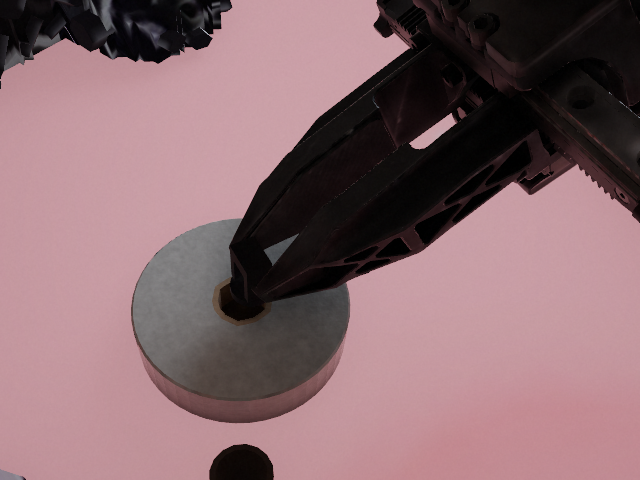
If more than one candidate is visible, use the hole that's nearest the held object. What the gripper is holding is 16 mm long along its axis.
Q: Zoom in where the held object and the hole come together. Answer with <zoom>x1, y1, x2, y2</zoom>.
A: <zoom>190, 250, 330, 390</zoom>
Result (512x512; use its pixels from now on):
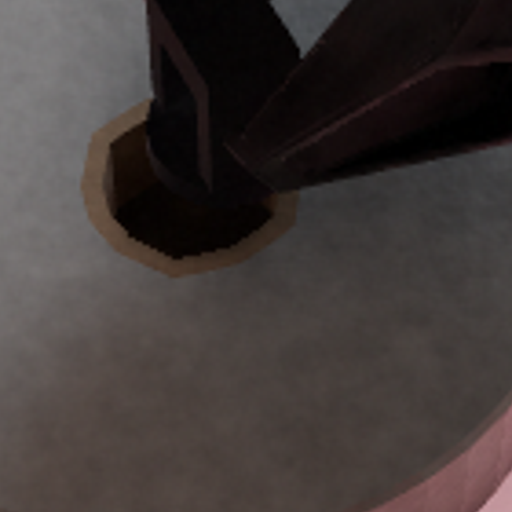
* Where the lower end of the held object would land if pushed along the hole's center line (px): [226, 213]
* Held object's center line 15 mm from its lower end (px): [222, 24]
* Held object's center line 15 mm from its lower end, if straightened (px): [223, 23]
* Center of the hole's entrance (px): [191, 179]
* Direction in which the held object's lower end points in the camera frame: [-0.07, 0.62, 0.78]
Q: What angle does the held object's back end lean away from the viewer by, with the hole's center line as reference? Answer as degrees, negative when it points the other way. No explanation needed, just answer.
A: -1
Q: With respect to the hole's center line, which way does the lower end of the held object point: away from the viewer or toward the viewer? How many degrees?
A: Away, 1 degree
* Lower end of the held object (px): [225, 146]
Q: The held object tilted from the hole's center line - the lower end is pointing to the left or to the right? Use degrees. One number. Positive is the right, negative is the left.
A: 0
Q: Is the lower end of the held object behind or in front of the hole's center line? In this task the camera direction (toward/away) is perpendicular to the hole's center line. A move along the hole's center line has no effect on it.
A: In front
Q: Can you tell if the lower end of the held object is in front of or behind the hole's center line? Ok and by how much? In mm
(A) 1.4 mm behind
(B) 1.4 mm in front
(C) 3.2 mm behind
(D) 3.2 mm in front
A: D
